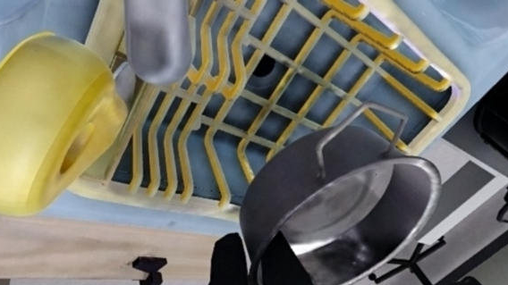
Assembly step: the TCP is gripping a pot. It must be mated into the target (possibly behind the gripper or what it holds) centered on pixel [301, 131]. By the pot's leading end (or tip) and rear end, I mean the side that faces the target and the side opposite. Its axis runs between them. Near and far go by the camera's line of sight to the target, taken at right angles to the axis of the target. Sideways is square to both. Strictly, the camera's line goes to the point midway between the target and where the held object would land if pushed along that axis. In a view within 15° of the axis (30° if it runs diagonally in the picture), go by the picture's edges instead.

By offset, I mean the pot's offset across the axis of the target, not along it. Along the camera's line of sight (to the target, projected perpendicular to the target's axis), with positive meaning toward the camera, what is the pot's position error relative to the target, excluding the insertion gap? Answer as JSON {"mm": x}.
{"mm": -25.0}
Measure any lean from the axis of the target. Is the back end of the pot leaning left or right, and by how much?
Right, 2.5°
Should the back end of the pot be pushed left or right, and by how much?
Left, 2.5°
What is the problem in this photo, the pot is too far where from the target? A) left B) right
A
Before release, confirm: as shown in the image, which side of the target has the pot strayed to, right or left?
Left
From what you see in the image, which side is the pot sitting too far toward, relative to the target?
The left
